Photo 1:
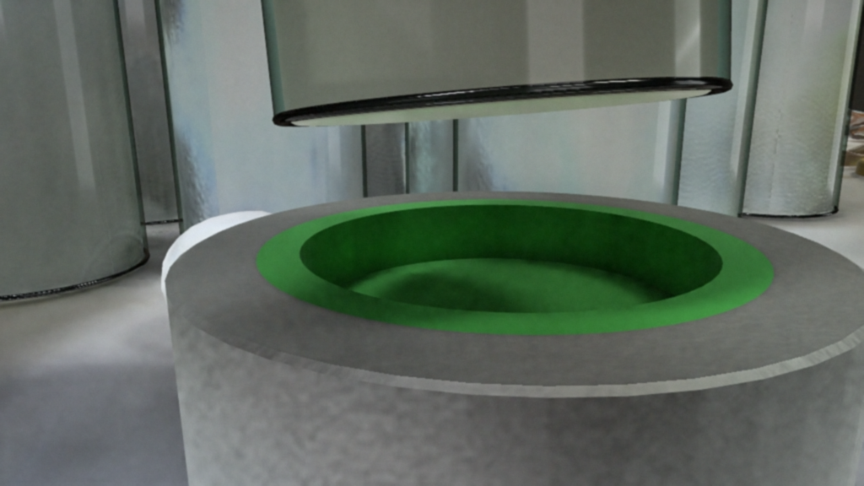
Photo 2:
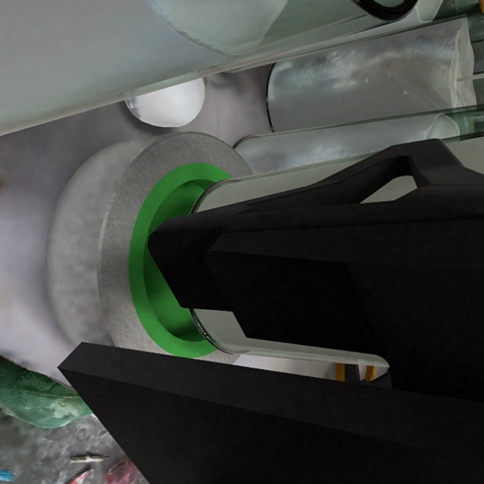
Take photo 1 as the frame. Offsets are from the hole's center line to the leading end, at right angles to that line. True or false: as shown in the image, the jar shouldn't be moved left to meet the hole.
True
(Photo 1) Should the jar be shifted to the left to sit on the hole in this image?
No
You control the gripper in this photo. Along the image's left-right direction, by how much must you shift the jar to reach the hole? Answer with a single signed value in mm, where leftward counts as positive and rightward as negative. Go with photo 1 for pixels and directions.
-2.1 mm
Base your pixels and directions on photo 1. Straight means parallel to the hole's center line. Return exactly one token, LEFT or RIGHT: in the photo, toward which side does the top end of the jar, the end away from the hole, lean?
LEFT
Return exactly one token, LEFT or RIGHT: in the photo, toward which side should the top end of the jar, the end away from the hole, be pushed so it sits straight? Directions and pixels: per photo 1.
RIGHT
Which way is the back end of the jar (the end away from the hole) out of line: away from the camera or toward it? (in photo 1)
Away from the camera
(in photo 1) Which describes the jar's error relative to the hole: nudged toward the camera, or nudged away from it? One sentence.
It's nudged toward the camera.
